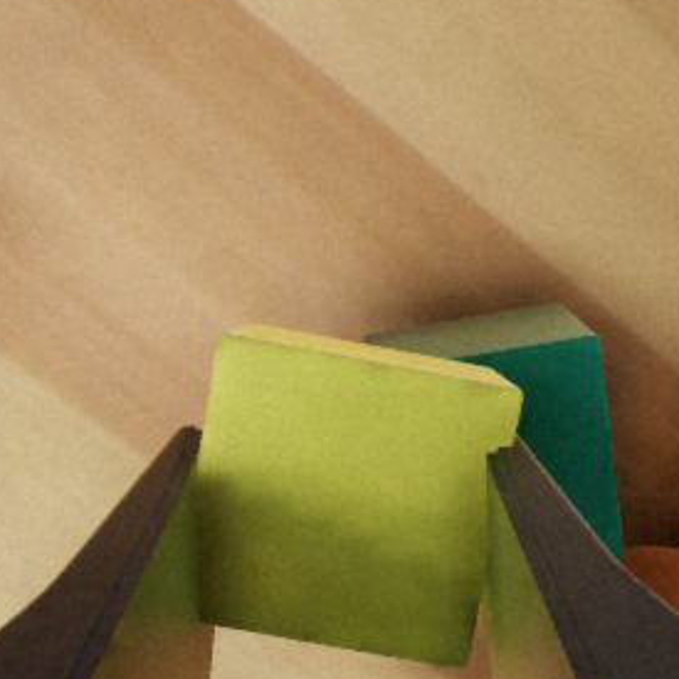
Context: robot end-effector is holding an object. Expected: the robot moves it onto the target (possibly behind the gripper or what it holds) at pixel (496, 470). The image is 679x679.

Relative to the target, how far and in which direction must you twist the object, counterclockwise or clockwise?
Twist it 20° counterclockwise.

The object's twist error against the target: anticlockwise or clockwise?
The twist error is clockwise.

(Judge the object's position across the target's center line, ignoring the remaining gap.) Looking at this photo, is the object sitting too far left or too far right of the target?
It's sitting too far left.

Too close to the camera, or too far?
Too close.

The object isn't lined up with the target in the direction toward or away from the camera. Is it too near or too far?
Too near

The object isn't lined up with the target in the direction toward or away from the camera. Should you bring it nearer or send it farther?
Farther

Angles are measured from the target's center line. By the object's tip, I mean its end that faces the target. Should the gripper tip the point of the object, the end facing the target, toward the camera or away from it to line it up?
Toward the camera
